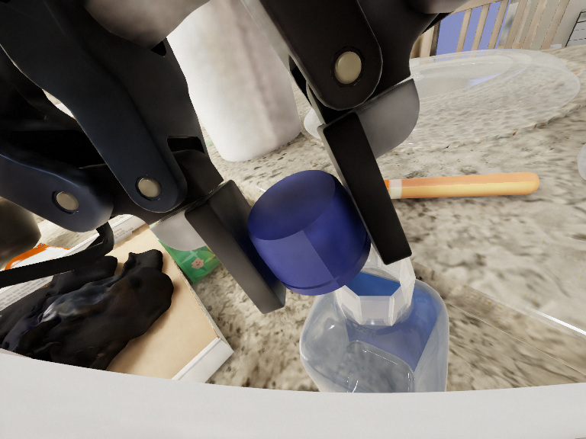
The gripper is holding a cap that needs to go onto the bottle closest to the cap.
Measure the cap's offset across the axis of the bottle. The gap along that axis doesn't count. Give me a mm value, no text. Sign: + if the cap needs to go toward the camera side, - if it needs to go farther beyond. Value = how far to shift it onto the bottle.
2
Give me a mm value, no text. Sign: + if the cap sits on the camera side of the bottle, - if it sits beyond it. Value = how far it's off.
-2
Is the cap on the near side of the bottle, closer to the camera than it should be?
No
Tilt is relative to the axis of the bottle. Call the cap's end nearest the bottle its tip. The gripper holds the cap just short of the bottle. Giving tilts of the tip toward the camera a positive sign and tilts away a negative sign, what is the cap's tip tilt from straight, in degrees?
-2°
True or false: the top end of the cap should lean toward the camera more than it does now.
False
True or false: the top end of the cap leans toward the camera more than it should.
True
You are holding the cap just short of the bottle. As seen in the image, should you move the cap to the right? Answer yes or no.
Yes
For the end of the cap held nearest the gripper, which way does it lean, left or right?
left
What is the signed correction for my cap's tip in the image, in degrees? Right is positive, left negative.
-12°
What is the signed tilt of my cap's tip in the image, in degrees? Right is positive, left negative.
12°
